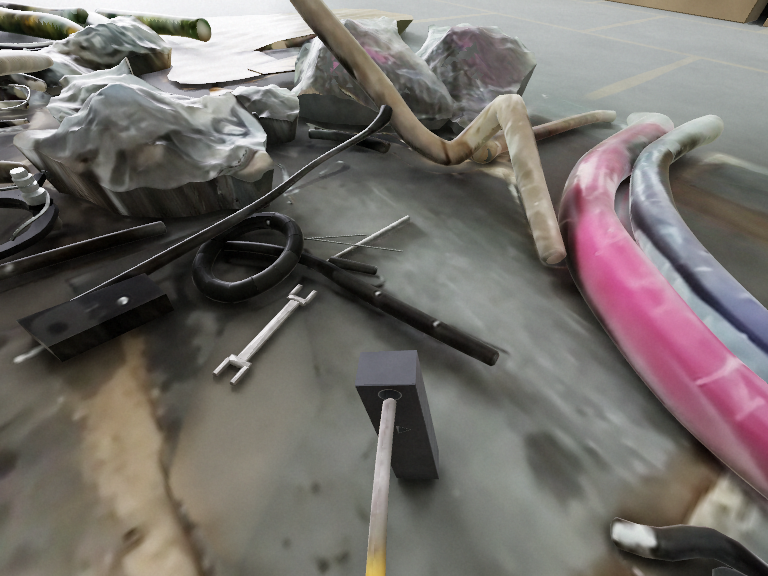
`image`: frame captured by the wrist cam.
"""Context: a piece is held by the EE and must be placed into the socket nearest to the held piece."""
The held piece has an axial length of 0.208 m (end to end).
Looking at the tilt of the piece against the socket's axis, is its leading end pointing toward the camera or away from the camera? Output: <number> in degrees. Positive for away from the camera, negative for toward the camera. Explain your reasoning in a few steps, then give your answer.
If it were straight, the piece would be seen about 61° from end-on
It's seen about 64° from end-on
Its back end leans 64 - 61 = 3° away from the camera, so its leading end points toward the camera
So: -3
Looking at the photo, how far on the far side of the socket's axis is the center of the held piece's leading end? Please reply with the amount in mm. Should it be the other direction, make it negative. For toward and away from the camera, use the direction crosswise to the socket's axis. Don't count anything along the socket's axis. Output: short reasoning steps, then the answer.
Leading end at (390, 399), socket at (389, 395)
Gap along the axis ≈ 7.5 mm
Pushed straight in, it lands at (391, 382)
Its miss has a component of 12.8 px toward the camera
Scale that way ≈ 1.33 px/mm
Offset = 12.8 / 1.33 = 9.6 mm
So: -9.6
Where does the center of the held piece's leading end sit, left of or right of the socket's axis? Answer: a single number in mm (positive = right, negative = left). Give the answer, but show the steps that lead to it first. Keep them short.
Leading end at (390, 399), socket at (389, 395)
Gap along the axis ≈ 7.5 mm
Pushed straight in, it lands at (391, 382)
Its miss has a component of 0.6 px right
Scale that way ≈ 2.53 px/mm
Offset = 0.6 / 2.53 = 0.2 mm
So: 0.2
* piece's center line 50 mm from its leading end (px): (374, 565)
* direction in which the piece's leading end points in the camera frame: [0.10, -0.73, 0.68]
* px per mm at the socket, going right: 2.5
